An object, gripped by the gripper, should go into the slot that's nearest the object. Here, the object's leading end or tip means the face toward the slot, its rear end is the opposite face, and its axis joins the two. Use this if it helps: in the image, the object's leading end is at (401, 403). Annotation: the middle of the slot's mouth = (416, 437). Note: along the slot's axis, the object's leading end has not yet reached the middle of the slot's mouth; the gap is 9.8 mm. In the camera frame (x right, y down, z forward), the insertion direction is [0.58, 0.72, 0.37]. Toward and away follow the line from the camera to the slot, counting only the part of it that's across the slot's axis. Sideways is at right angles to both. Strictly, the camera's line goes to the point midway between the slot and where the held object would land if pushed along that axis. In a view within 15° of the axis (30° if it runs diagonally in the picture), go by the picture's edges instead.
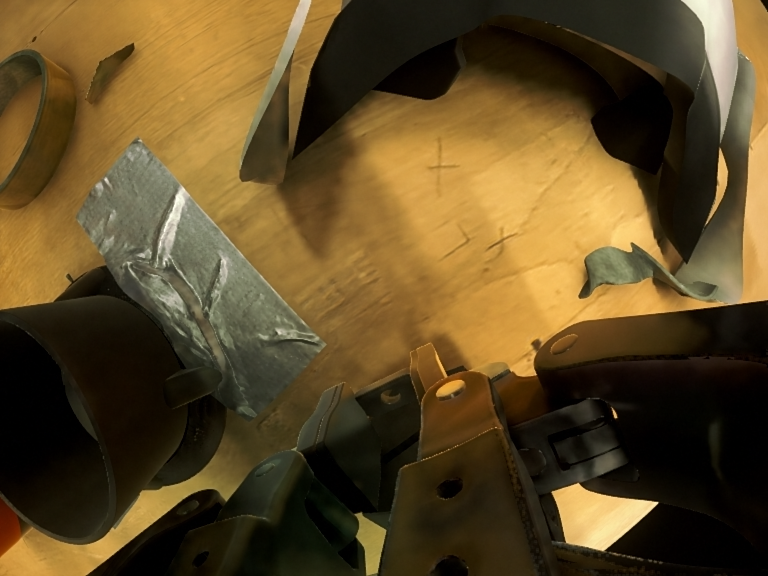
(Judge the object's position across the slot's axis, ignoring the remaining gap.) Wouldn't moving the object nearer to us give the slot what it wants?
Yes

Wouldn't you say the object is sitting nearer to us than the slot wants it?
No

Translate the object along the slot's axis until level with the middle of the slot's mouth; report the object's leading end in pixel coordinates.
(419, 422)

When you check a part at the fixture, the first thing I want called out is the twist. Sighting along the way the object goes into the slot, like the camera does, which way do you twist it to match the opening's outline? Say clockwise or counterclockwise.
counterclockwise

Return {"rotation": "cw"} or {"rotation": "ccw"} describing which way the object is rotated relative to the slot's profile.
{"rotation": "cw"}

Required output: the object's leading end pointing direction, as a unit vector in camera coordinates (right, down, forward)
[0.59, 0.73, 0.34]

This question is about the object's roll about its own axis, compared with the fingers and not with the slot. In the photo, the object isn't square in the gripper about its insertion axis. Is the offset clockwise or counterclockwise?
Clockwise

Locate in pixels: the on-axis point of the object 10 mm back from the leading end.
(380, 382)
